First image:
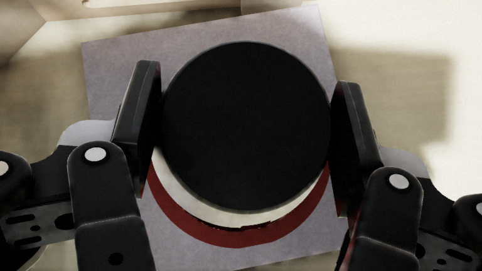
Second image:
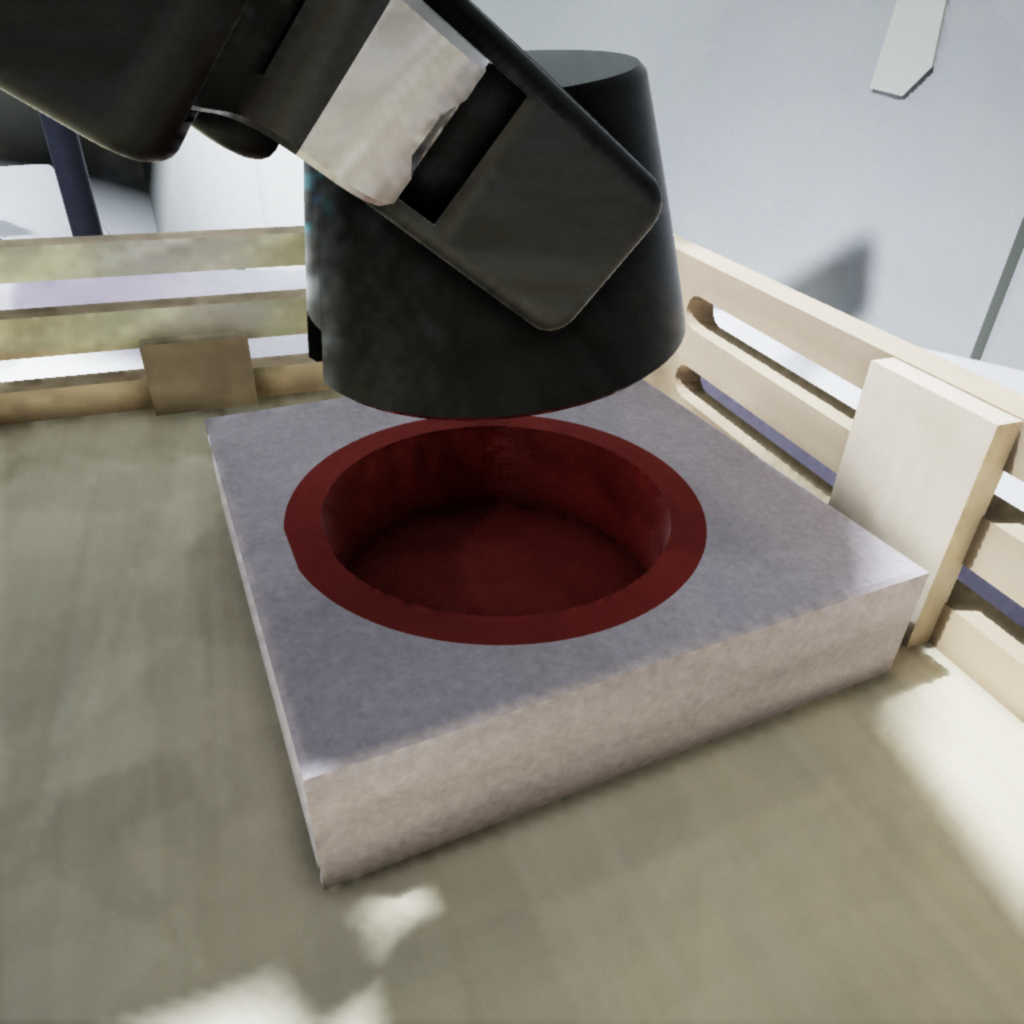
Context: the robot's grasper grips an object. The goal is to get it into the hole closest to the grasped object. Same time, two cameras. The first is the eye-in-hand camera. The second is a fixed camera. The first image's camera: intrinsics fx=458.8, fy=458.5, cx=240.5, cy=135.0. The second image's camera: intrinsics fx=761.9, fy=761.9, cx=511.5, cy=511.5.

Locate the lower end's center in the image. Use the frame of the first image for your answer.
(239, 137)

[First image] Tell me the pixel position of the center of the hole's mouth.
(238, 151)

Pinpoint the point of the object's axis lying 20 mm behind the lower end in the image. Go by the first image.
(243, 131)

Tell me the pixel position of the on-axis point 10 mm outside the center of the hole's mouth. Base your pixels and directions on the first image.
(238, 147)

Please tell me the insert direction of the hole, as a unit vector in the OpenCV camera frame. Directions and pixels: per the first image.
[-0.02, 0.20, 0.98]

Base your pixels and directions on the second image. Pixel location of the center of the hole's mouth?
(497, 503)

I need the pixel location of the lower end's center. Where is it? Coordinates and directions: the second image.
(496, 330)

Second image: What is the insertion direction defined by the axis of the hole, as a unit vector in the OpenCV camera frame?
[-0.03, 0.84, 0.54]

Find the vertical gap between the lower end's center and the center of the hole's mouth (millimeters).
34

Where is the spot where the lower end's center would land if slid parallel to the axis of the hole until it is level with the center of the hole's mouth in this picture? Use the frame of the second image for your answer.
(493, 503)

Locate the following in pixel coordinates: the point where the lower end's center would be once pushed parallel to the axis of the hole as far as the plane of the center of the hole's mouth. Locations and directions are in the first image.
(238, 153)

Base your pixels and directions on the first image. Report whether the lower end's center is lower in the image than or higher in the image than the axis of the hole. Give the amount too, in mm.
1 mm lower

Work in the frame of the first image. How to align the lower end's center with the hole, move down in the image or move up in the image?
up

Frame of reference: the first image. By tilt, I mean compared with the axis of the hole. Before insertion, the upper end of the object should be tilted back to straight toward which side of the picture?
Left

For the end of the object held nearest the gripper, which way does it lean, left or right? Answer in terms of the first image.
right

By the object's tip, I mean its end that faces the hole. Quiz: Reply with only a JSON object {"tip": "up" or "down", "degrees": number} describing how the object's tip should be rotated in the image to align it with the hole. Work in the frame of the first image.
{"tip": "down", "degrees": 6.3}

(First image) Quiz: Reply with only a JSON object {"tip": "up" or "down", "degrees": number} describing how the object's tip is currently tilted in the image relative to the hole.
{"tip": "up", "degrees": 6.3}

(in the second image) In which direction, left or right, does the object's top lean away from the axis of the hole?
left

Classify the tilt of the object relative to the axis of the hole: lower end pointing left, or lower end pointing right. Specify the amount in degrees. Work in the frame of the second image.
5.6 degrees right

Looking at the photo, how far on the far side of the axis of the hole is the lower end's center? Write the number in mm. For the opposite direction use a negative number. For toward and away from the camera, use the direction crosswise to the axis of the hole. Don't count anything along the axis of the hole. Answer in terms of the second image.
0

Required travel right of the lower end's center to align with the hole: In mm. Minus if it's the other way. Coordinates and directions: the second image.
+1

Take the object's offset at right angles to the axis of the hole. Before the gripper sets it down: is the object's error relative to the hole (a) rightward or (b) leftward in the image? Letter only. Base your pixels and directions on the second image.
b
